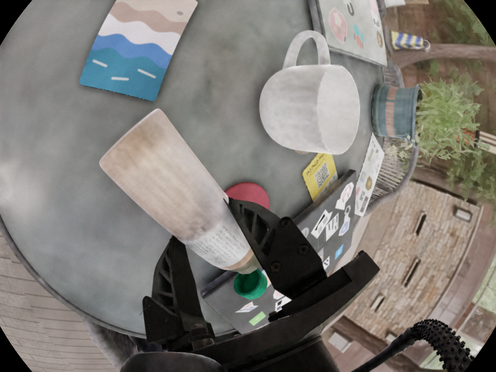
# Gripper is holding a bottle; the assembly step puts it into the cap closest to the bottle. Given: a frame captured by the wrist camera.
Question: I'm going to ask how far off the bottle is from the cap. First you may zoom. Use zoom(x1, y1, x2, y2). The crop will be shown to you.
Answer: zoom(130, 150, 310, 330)
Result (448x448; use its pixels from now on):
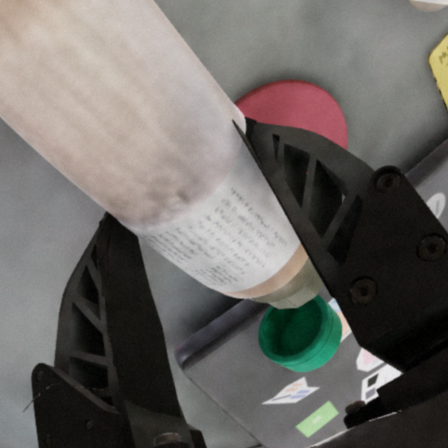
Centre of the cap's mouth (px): (291, 325)
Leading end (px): (292, 272)
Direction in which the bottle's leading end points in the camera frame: [0.46, 0.67, 0.58]
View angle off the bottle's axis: 38°
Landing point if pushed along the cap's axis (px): (330, 305)
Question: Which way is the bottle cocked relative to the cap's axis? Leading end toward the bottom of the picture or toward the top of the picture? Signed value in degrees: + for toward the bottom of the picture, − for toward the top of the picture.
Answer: -1
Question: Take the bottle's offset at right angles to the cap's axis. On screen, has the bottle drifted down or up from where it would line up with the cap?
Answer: Up
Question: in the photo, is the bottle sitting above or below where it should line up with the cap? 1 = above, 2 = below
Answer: 1
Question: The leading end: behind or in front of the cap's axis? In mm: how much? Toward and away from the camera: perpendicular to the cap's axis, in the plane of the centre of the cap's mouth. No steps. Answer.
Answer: In front, 10.9 mm
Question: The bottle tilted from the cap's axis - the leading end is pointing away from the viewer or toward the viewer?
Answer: Away
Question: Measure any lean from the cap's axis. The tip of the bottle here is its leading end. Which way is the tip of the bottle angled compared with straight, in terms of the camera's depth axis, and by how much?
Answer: Away from the camera, 7°
